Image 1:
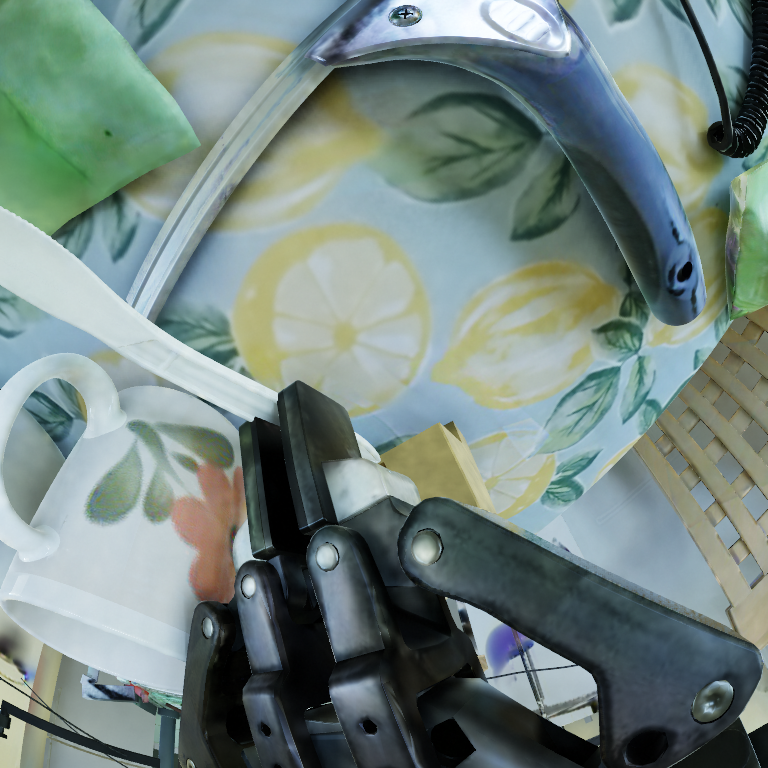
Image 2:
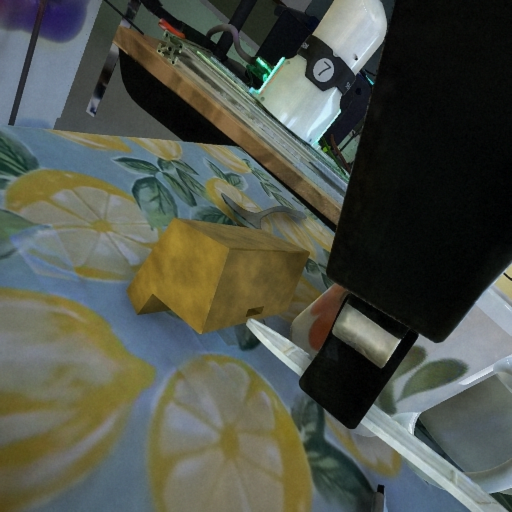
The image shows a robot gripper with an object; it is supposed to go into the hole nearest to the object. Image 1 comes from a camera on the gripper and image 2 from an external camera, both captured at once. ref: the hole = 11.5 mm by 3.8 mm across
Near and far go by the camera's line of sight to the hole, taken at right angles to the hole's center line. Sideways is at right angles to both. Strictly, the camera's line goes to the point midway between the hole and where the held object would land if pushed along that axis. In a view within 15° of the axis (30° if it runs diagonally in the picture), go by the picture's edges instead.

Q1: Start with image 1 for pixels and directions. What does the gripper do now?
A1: Tilt the object's rear end 6 degrees toward the viewer, pivoting on its leading end. Shift the object 5.1 mm toward the bottom of the picture. Then slide it straight in.
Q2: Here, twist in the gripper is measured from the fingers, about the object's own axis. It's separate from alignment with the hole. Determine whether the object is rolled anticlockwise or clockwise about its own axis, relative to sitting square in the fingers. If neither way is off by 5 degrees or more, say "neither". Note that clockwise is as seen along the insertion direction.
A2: neither
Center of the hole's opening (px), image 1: (372, 473)
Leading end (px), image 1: (377, 460)
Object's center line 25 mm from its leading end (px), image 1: (333, 440)
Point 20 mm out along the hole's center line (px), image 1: (341, 462)
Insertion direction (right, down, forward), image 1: [0.44, 0.38, 0.81]
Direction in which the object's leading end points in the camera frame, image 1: [0.52, 0.40, 0.76]
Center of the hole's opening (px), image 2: (255, 311)
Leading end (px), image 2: (247, 320)
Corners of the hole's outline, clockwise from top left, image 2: (248, 309), (264, 305), (261, 313), (245, 317)
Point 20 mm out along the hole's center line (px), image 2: (292, 337)
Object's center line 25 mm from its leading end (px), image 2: (296, 358)
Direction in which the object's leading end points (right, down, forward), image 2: [-0.74, -0.47, 0.48]
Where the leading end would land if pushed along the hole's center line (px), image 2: (246, 319)
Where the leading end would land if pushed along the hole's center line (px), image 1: (378, 460)
